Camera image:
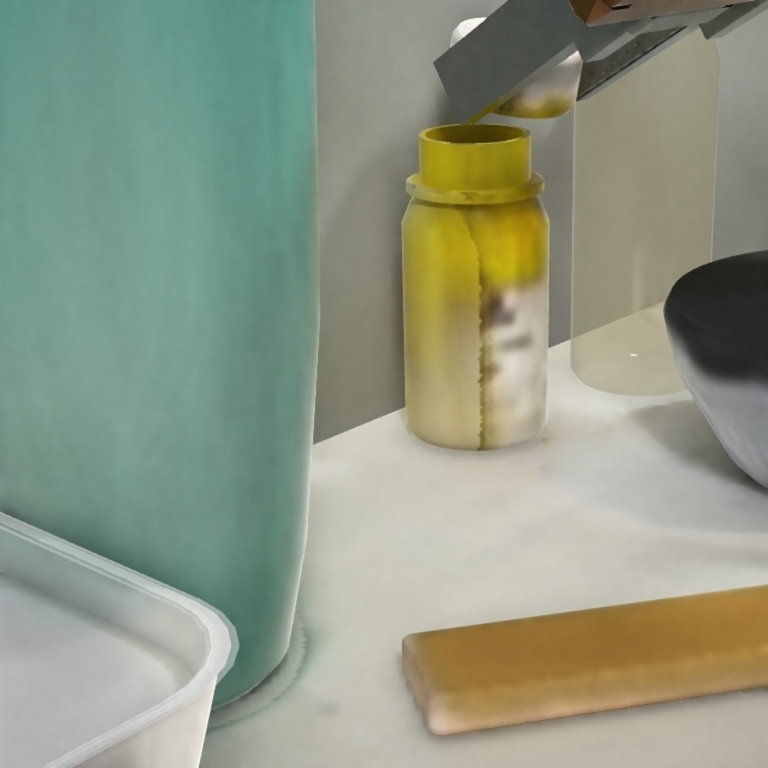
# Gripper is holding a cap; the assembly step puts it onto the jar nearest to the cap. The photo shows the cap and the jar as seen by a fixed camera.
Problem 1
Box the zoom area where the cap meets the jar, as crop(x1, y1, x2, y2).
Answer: crop(310, 0, 650, 340)
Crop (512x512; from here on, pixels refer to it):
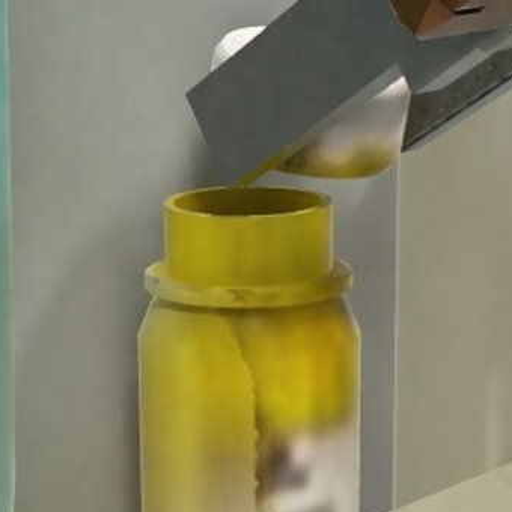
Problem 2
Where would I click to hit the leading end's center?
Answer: (298, 143)
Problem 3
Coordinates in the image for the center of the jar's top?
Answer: (247, 201)
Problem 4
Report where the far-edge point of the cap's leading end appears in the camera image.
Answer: (300, 112)
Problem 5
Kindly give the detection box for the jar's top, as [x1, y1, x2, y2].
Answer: [164, 185, 332, 217]
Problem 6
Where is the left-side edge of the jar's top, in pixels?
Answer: (163, 202)
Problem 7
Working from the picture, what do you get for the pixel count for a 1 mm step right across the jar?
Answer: 6.5
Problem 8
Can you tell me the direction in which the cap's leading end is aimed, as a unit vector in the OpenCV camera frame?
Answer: [-0.15, 0.86, 0.49]
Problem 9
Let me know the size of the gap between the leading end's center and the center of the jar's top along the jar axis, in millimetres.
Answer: 7.3
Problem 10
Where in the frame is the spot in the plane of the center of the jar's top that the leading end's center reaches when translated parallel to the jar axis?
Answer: (298, 189)
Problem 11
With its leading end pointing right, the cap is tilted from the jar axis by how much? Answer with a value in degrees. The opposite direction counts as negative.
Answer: -11
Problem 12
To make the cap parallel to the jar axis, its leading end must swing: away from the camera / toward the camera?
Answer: toward
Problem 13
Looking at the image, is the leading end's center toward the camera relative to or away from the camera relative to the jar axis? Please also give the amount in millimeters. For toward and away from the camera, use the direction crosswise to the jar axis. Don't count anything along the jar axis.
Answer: 8.9 mm away
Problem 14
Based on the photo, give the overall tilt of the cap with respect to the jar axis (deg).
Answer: 14
